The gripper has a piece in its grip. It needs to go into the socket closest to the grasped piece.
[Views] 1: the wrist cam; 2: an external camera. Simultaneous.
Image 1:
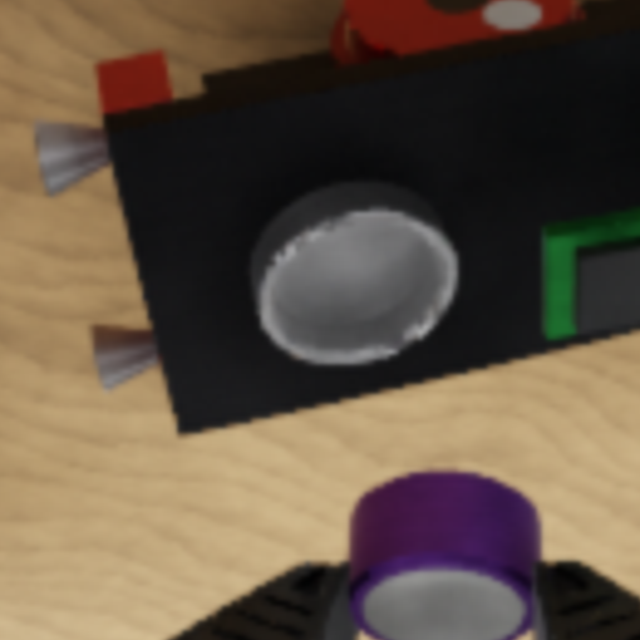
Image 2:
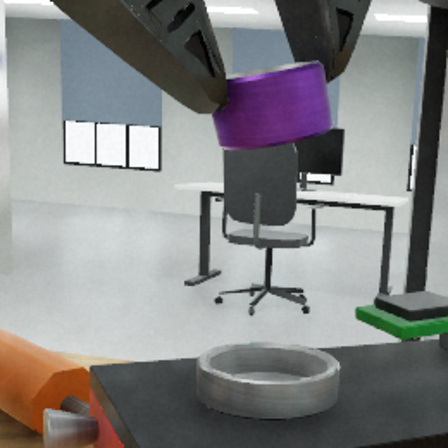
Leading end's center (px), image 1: (445, 522)
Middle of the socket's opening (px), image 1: (359, 292)
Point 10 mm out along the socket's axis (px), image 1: (380, 353)
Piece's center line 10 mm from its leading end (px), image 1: (443, 612)
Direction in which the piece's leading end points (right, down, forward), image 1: [0.01, -0.63, 0.77]
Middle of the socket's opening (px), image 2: (269, 360)
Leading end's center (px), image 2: (277, 137)
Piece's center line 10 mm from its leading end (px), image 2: (263, 70)
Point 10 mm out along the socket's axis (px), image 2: (272, 300)
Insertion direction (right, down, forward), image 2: [-0.07, 0.97, 0.21]
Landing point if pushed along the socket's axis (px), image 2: (267, 356)
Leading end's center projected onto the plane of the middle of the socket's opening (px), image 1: (361, 279)
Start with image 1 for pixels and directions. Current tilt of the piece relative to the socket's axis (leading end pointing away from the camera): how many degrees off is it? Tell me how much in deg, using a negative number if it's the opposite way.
+0.1
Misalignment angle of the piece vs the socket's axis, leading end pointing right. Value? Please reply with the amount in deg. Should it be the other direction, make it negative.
+16.7
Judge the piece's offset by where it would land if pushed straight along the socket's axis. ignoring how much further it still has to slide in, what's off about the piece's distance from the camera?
it's too close
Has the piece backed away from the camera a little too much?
No
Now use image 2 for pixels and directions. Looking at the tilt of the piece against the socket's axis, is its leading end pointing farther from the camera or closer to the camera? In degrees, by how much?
9.0° farther
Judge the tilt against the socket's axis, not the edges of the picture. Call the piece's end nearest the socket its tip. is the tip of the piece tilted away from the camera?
yes
